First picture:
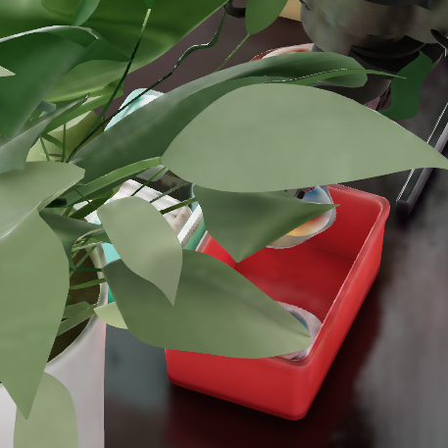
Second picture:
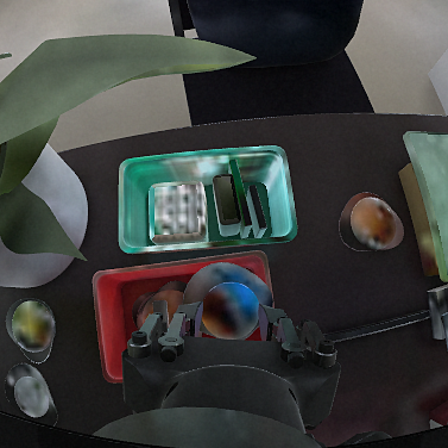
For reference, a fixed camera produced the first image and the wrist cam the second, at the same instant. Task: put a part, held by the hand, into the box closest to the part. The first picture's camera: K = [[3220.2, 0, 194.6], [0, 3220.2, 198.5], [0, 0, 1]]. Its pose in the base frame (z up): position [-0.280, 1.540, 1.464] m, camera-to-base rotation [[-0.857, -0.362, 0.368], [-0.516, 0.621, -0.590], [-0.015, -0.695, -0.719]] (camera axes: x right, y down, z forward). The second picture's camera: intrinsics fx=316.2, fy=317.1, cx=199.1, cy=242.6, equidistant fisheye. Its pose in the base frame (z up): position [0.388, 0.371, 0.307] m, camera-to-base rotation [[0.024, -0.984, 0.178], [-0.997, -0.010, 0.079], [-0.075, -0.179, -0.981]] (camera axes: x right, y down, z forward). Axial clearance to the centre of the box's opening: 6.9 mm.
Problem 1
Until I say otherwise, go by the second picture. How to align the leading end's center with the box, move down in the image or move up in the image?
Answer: down
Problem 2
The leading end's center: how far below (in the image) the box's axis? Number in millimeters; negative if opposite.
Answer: -14.5
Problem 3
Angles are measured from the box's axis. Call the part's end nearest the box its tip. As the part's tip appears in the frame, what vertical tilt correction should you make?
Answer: Tip tilted down
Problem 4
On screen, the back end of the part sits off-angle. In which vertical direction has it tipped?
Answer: Down
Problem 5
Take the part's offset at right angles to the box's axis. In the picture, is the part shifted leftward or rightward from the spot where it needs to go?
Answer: It's shifted rightward.
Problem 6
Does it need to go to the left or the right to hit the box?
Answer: left
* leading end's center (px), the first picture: [283, 205]
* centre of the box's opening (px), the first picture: [275, 259]
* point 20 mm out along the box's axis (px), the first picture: [275, 236]
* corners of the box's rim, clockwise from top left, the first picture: [250, 162], [386, 201], [302, 362], [161, 319]
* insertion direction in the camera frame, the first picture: [0.01, 0.70, 0.72]
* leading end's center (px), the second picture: [228, 302]
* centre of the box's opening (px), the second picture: [182, 320]
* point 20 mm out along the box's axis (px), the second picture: [179, 322]
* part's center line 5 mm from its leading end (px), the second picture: [227, 303]
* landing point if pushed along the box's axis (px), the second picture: [227, 302]
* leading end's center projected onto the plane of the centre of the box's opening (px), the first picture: [282, 213]
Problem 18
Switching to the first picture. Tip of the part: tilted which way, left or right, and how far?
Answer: 6° to the left
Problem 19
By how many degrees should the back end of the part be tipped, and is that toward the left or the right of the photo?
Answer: 6°, toward the left.
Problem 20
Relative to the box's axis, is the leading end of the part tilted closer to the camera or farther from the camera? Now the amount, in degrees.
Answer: farther, 5°
